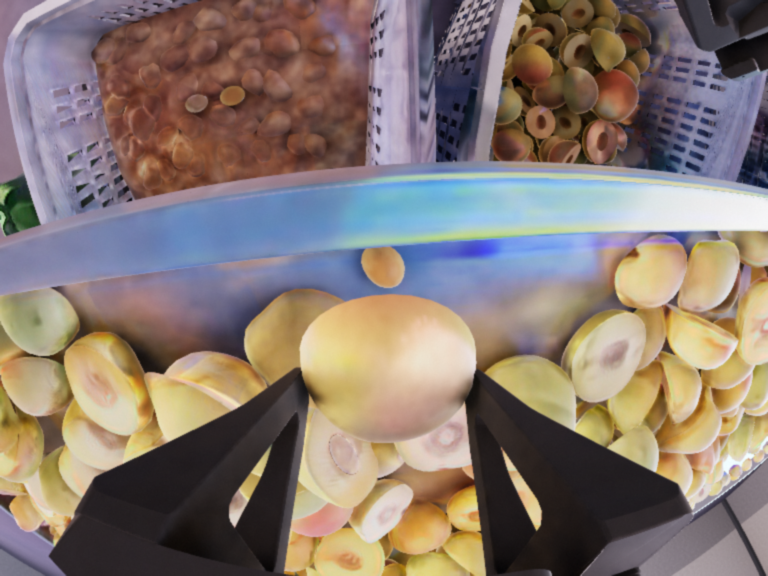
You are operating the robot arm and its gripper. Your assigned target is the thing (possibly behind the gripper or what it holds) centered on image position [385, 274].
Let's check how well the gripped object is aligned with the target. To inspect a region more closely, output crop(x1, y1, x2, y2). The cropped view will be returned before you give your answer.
crop(270, 260, 520, 510)
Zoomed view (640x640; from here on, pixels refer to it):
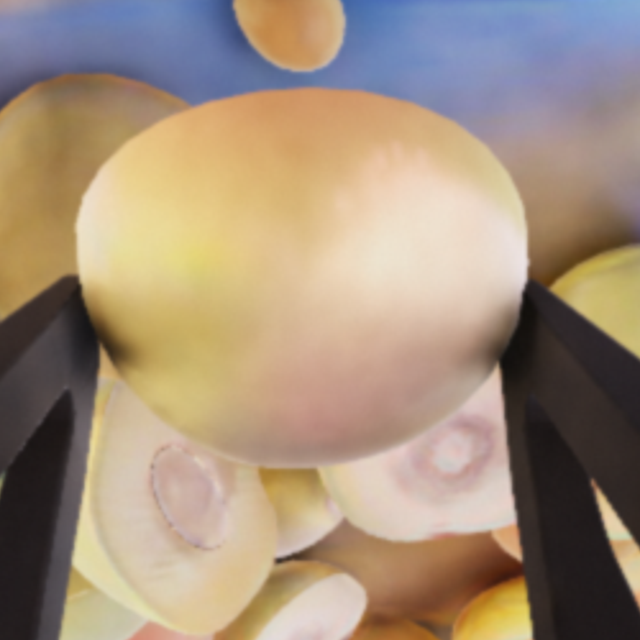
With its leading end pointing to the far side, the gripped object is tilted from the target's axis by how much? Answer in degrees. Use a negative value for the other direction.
-6.0
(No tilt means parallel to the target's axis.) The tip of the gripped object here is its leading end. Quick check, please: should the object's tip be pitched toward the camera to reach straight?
No
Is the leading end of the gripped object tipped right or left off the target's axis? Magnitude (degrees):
8.2 deg right
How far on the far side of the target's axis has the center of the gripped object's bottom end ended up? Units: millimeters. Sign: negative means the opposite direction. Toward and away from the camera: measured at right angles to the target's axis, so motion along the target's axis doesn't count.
-1.0
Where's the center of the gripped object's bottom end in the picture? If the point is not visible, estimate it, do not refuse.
(304, 256)
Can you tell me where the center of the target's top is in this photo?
(295, 36)
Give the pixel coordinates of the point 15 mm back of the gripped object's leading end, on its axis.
(304, 357)
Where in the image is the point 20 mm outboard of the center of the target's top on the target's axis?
(311, 102)
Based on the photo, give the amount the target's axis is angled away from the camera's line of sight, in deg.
31.1
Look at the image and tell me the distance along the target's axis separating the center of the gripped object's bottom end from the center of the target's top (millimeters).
53.3
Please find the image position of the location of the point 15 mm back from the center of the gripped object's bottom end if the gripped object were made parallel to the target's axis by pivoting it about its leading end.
(321, 347)
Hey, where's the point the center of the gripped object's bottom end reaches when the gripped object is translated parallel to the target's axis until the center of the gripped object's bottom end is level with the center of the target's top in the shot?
(264, 38)
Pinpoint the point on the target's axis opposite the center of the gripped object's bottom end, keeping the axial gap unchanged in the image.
(346, 252)
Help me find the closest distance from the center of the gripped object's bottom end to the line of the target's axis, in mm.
5.3
